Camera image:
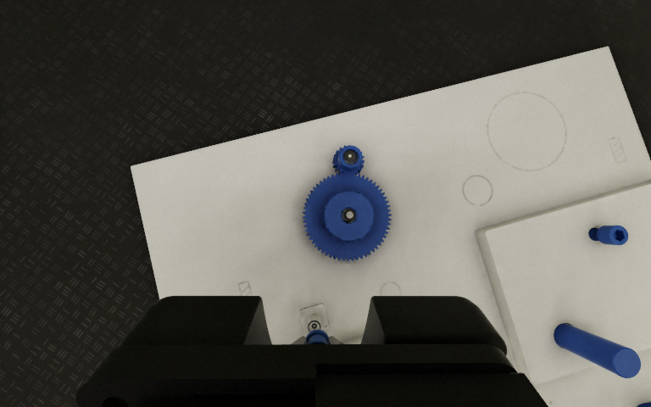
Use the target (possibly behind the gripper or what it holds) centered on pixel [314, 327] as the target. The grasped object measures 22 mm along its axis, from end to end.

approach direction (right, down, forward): [-0.03, 0.08, 1.00]
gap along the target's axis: 17.0 mm
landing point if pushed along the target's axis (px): (317, 330)
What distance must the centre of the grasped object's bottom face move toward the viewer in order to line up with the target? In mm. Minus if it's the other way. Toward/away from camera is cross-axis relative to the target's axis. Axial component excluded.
+2.1
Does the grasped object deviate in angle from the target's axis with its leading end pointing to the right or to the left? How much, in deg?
0°
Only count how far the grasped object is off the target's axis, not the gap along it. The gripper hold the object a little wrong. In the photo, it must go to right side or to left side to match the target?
Left side
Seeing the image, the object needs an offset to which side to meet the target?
The left
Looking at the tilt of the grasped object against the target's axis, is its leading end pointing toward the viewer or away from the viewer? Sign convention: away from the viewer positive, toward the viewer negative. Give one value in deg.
+1
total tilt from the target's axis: 1°
